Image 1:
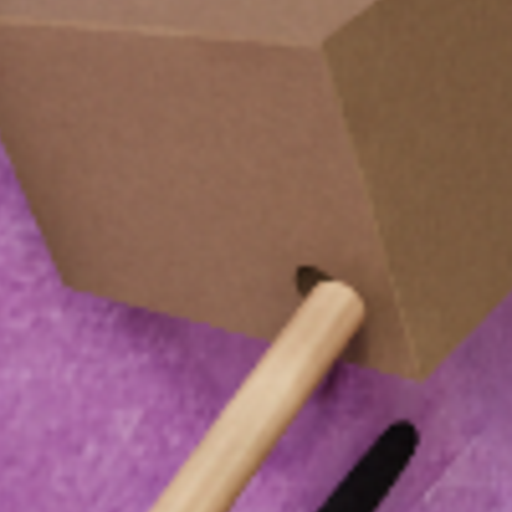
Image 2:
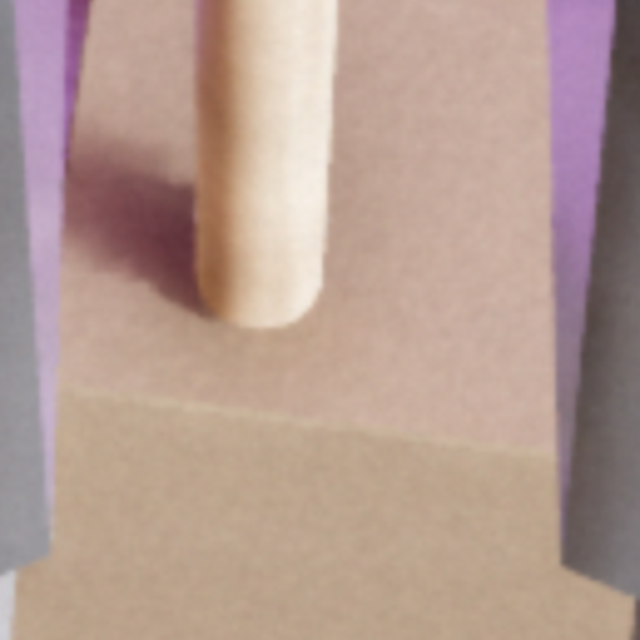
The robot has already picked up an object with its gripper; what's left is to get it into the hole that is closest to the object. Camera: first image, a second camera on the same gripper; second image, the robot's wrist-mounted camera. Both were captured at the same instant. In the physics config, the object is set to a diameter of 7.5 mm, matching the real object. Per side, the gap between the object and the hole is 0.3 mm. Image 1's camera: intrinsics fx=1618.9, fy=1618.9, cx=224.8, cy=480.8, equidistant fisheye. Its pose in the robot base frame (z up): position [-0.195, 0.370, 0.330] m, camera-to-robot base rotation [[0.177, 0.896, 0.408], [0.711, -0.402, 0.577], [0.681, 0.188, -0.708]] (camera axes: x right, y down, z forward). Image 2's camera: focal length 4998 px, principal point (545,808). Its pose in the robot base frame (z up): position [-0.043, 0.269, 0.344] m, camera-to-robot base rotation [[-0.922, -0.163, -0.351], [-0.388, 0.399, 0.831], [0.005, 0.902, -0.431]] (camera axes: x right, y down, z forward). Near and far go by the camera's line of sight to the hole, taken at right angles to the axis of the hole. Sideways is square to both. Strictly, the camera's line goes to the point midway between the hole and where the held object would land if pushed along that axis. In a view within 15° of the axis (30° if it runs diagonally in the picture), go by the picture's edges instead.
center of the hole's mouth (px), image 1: (318,290)
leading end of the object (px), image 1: (341,301)
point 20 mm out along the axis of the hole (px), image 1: (223,378)
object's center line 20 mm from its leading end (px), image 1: (268,402)
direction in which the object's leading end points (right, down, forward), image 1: [0.50, -0.69, 0.52]
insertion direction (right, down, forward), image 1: [0.64, -0.62, 0.45]
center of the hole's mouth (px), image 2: (261,213)
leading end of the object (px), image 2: (259,274)
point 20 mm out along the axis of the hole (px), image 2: (291,26)
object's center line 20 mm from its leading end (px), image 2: (262,138)
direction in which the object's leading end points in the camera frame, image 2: [-0.06, 0.28, 0.96]
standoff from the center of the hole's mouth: 1.2 mm
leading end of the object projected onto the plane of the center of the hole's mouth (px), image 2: (257,285)
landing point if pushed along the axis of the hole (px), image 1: (347,296)
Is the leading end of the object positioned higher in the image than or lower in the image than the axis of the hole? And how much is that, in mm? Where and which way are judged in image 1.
3.1 mm lower
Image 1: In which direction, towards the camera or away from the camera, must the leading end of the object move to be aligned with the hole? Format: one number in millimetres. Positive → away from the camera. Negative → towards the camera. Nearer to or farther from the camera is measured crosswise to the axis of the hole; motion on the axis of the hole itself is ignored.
4.1
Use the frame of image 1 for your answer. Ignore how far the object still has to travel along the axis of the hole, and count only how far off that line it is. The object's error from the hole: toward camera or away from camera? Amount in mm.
Toward camera, 4.1 mm.
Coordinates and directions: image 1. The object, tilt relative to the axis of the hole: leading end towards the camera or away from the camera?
away
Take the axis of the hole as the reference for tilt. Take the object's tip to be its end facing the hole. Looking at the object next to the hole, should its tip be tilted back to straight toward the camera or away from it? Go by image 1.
Its tip should be tilted back toward the camera.
